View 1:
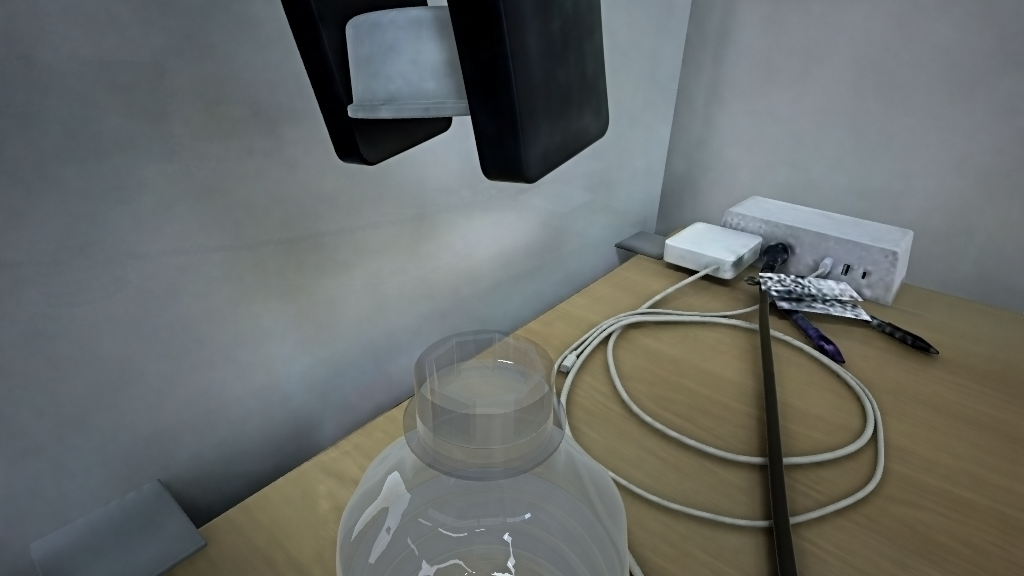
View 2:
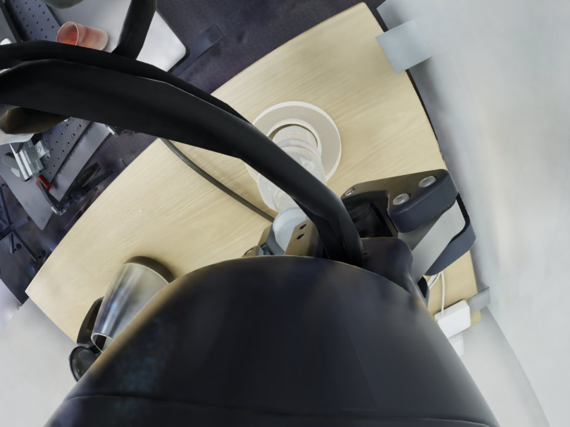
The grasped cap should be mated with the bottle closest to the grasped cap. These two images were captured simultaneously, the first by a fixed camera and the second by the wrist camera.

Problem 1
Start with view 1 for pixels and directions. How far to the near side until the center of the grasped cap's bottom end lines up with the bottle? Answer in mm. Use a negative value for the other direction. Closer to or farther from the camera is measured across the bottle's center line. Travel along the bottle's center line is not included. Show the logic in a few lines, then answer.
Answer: View 1: leading end at (451, 111), bottle at (484, 365)
View 2: leading end at (295, 227), bottle at (290, 203)
Let g be the gap along the axis, d the offset away from view 1's camera, and s the offset to the right in view 1
s ≈ -4.7 mm
In view 1 it looks 36.7 mm out along the axis: 0.81 g + 0.59 d + 0.02 s = 36.7
In view 2 it looks 4.3 mm across the axis (right is positive): 0.99 d - 0.17 s = 4.3
Solving: g = 42.8 mm, d = 3.5 mm
Final answer: 3.5
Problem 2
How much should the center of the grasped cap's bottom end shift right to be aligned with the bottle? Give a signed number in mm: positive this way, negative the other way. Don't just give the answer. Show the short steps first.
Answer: Leading end at (451, 111), bottle at (484, 365)
Gap along the axis ≈ 42.9 mm
Pushed straight on, it lands at (458, 354)
Its miss has a component of 26.0 px left
Scale that way ≈ 5.52 px/mm
Offset = 26.0 / 5.52 = 4.7 mm
Final answer: 4.7
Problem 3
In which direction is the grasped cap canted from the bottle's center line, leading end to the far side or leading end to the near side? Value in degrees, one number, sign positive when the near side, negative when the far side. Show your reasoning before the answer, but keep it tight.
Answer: If it were straight, the grasped cap would be seen about 81° from end-on
It's seen about 88° from end-on
Its rear end leans 88 - 81 = 7° to the far side, so its leading end points to the near side
Final answer: 7
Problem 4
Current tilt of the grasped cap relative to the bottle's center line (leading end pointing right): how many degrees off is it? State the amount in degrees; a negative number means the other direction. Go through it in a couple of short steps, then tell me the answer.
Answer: Leading end at (451, 111)
10 mm back along its center line: (445, 36)
If it were straight, that would be at (448, 35)
The difference has a component of 3.6 px left
At about 7.29 px/mm, that's 3.6 / 7.29 = 0.5 mm
Its rear end leans asin(0.5 / 10) = 3° that way, so its leading end points right
Final answer: 3
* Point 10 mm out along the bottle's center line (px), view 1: (484, 317)
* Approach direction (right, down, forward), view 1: [-0.02, 0.89, 0.46]
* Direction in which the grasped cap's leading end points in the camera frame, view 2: [-0.08, -0.43, 0.90]
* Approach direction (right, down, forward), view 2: [0.04, -0.45, 0.89]
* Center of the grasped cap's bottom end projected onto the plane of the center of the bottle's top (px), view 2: (296, 199)
